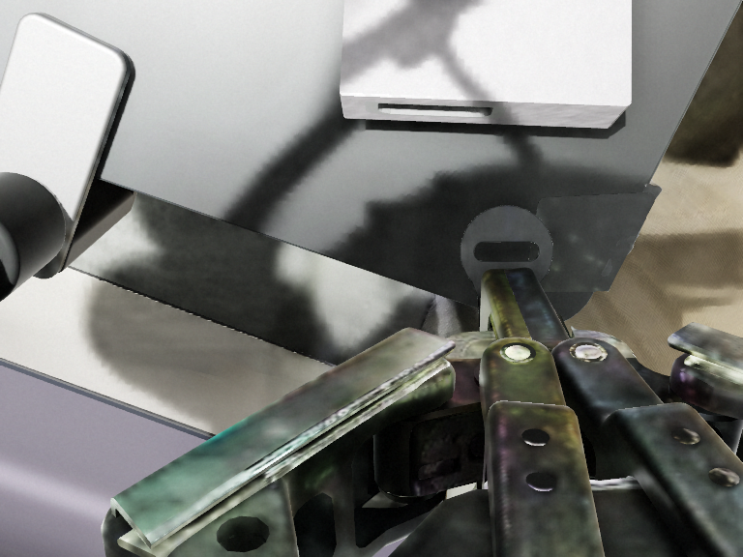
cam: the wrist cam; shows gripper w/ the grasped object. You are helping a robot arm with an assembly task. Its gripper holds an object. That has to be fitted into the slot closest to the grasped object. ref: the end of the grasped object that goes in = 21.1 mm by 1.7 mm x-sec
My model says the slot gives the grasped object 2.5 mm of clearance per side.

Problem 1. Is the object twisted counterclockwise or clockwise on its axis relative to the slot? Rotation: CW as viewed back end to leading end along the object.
Counterclockwise

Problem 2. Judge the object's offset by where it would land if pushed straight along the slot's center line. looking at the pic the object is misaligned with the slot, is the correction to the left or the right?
to the left

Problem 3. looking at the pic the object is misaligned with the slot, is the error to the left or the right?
to the right

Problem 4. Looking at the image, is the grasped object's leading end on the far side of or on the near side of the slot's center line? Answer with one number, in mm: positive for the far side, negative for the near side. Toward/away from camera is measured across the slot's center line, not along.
5

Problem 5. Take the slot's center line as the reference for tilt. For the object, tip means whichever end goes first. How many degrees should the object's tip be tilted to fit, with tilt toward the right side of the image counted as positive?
1.8°

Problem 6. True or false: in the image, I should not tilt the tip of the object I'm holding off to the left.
True

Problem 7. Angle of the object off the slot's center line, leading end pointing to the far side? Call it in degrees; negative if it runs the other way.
-7.8

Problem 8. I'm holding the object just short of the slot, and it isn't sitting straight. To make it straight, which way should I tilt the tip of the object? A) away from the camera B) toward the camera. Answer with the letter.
A

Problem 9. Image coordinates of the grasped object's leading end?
(506, 205)

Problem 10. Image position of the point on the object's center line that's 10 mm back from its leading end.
(506, 248)

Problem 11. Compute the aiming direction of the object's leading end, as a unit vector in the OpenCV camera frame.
[0.00, -1.00, 0.00]

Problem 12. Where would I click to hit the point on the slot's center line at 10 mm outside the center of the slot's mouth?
(433, 152)

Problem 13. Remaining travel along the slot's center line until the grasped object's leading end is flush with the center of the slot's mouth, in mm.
21 mm

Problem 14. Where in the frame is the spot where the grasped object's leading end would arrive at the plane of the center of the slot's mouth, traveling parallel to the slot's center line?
(508, 118)

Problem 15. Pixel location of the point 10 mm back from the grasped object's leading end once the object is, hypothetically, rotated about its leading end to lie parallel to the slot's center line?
(505, 247)
